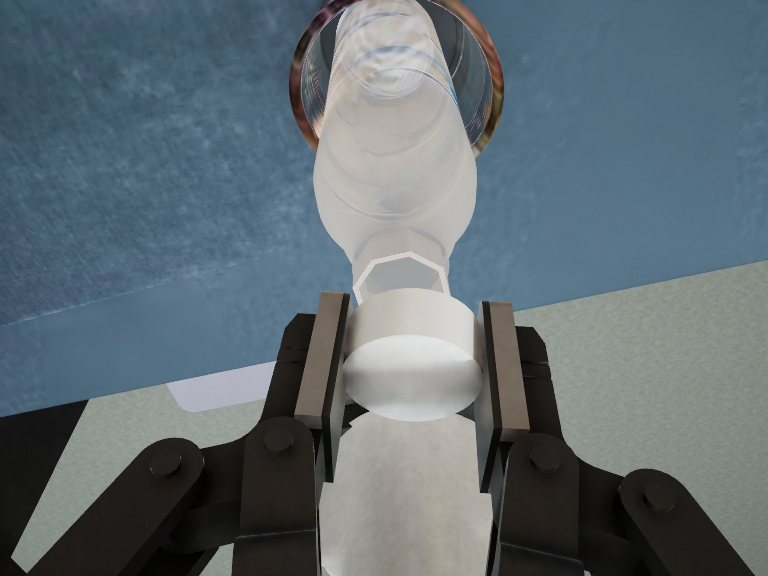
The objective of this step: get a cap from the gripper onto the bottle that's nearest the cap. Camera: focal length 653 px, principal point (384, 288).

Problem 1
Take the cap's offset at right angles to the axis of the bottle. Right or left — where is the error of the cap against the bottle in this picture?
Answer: Right
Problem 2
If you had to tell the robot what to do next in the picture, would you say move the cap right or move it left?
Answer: I'd say move it left.
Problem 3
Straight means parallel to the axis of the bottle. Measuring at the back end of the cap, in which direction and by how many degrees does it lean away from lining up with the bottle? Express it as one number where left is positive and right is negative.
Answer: +5°
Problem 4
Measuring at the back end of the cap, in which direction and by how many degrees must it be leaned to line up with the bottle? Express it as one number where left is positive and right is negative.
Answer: -5°
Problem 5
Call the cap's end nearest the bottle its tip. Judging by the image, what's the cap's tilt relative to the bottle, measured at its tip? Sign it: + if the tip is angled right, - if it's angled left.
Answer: 5°
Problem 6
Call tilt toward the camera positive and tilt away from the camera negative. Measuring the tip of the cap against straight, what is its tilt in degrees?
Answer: +10°
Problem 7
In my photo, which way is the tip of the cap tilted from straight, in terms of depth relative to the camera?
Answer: Toward the camera
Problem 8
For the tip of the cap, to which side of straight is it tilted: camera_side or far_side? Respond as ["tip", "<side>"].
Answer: ["tip", "camera_side"]
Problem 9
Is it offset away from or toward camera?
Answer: Toward
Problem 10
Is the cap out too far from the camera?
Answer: No
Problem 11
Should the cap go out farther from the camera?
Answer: Yes
